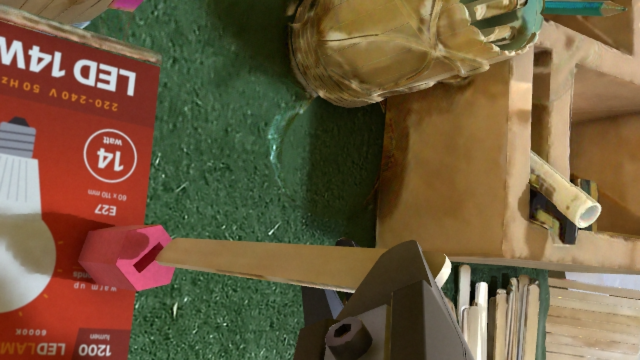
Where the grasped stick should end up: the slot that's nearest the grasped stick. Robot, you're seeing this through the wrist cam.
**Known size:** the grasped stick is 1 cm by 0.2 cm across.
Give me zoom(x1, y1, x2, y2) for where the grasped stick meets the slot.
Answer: zoom(120, 200, 230, 310)
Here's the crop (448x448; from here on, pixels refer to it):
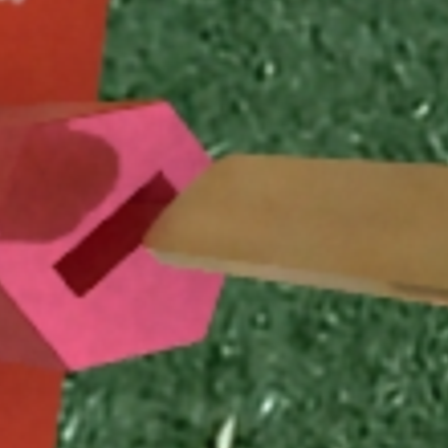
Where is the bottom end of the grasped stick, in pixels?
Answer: [183, 208]
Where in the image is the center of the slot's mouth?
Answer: [120, 234]
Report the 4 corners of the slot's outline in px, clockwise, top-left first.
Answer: [51, 266], [160, 169], [186, 203], [79, 300]
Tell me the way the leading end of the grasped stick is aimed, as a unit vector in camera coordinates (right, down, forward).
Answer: [-0.57, 0.05, 0.82]
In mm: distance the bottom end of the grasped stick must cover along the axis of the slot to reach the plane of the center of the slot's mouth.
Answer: 7.5 mm
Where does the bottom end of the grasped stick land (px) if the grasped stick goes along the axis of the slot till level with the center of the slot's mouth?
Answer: [145, 206]
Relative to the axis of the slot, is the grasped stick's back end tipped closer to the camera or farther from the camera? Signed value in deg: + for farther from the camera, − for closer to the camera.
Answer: -0.9
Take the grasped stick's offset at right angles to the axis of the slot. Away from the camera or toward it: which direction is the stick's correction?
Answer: Toward the camera.
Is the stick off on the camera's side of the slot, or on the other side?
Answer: the other side
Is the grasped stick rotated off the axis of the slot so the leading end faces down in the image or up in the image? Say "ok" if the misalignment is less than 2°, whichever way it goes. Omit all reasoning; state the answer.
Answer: ok
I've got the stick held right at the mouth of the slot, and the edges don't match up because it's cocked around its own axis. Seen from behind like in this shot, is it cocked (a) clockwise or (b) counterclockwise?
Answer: b
